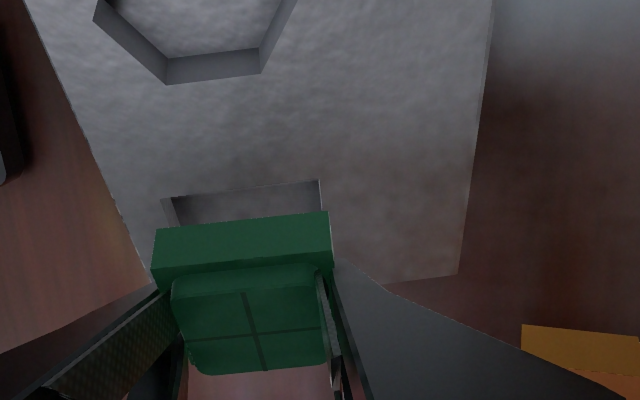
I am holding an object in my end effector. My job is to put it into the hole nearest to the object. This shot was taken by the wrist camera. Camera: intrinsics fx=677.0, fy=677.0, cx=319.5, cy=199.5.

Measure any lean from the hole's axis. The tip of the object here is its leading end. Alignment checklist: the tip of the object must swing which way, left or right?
left

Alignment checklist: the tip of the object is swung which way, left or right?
right

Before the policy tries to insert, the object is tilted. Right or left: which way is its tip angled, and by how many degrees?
Right, 3 degrees

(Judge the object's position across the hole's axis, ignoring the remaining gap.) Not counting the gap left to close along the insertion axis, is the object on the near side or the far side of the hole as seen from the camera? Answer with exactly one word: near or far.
near

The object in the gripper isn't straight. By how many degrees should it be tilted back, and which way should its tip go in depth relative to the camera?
3°, tip toward the camera

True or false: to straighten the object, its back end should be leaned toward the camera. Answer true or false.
false
